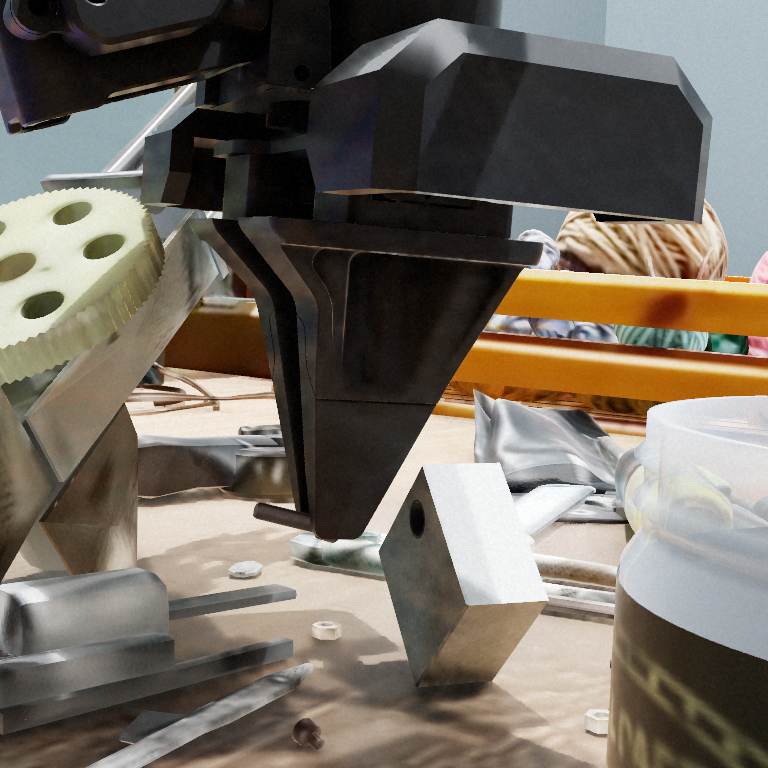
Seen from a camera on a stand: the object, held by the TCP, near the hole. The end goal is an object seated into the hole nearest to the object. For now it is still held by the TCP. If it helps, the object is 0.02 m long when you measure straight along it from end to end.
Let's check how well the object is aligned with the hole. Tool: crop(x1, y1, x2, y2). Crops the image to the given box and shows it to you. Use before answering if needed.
crop(230, 430, 490, 690)
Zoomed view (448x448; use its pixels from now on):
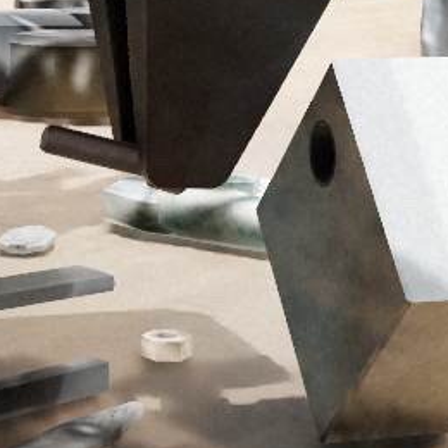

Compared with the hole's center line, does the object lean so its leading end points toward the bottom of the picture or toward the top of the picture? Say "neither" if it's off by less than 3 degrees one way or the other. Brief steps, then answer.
Leading end at (186, 171)
20 mm back along its center line: (45, 138)
If it were straight, that would be at (41, 177)
The difference has a component of 38.8 px toward the top of the picture
At about 7.73 px/mm, that's 38.8 / 7.73 = 5.0 mm
Its tail end leans asin(5.0 / 20) = 14° that way, so its leading end points toward the bottom of the picture
Answer: Down

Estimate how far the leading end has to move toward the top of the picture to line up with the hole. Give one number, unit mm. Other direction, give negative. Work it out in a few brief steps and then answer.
Leading end at (186, 171), hole at (322, 153)
Gap along the axis ≈ 19.6 mm
Pushed straight in, it lands at (321, 166)
Its miss has a component of 12.8 px toward the bottom of the picture
Scale that way ≈ 7.38 px/mm
Offset = 12.8 / 7.38 = 1.7 mm
Answer: 1.7

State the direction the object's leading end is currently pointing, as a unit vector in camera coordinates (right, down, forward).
[0.91, 0.25, 0.34]
